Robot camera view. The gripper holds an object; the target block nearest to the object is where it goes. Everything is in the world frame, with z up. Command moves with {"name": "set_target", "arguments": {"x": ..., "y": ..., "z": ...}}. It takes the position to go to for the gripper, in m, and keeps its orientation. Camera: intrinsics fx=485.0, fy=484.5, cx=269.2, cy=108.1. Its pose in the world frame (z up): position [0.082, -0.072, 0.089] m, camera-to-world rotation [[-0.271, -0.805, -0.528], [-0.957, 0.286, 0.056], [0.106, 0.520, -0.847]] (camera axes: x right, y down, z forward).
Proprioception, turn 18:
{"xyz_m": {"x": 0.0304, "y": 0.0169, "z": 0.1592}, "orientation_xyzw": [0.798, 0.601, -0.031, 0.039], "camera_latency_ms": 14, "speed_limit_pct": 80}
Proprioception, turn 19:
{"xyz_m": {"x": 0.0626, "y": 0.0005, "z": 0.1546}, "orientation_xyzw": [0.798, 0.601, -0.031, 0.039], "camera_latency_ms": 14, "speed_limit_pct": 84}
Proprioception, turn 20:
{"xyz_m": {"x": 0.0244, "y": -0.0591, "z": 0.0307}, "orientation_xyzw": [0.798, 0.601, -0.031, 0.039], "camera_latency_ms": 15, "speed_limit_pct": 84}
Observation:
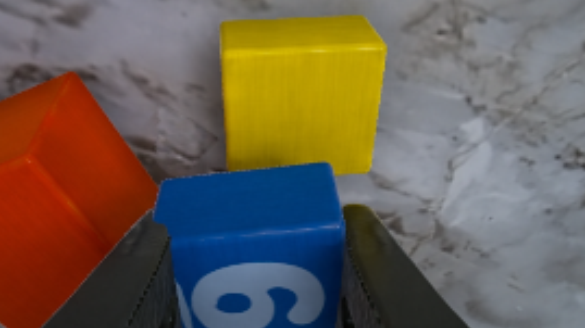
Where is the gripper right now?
{"x": 0.0244, "y": -0.0591, "z": 0.0307}

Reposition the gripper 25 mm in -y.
{"name": "set_target", "arguments": {"x": 0.0244, "y": -0.0841, "z": 0.0307}}

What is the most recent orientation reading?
[0.798, 0.601, -0.031, 0.039]
